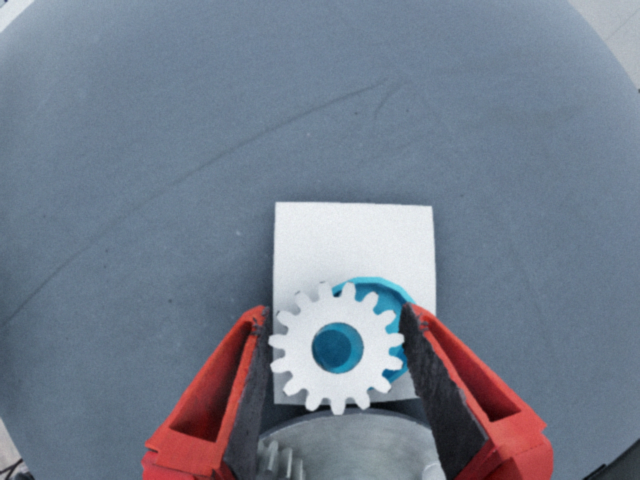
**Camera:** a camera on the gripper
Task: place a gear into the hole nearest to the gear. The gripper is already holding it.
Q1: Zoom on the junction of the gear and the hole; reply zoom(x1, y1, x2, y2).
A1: zoom(210, 140, 510, 440)
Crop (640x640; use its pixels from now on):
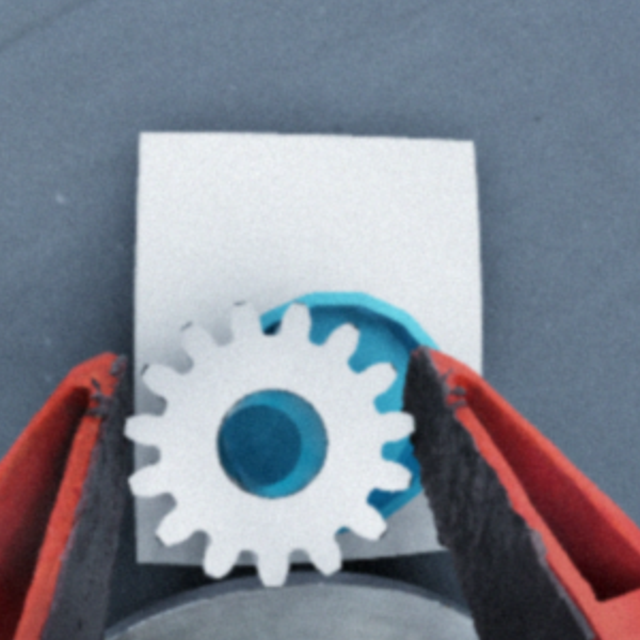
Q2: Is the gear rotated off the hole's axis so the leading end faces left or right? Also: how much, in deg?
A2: 0.4 deg right
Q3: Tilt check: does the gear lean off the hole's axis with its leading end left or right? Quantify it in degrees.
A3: 0.4 deg right
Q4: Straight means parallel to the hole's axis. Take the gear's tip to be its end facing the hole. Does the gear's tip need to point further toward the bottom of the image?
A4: No
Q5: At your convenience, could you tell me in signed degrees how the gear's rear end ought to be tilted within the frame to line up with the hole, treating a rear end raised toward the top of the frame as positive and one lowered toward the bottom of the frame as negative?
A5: -13.6°
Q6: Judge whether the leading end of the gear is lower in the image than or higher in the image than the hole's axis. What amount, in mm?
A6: 3.3 mm lower
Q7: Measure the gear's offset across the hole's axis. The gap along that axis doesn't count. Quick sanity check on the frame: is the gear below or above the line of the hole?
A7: Below
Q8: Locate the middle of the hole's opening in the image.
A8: [336, 416]
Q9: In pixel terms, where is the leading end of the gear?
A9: [259, 445]
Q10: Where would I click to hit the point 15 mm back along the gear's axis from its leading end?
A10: [266, 444]
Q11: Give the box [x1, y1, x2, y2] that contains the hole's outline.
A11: [222, 304, 442, 521]
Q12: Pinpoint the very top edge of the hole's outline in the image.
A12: [336, 303]
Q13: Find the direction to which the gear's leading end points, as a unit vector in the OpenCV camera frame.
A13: [-0.03, 0.38, 0.92]
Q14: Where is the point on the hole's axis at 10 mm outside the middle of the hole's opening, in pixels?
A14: [347, 425]
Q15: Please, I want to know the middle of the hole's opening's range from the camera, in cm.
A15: 12.3 cm
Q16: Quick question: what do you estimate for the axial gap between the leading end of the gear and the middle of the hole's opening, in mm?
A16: 9.5
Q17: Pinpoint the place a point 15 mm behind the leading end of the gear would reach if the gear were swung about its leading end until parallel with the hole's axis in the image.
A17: [267, 466]
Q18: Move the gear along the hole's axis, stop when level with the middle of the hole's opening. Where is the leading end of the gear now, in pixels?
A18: [255, 435]
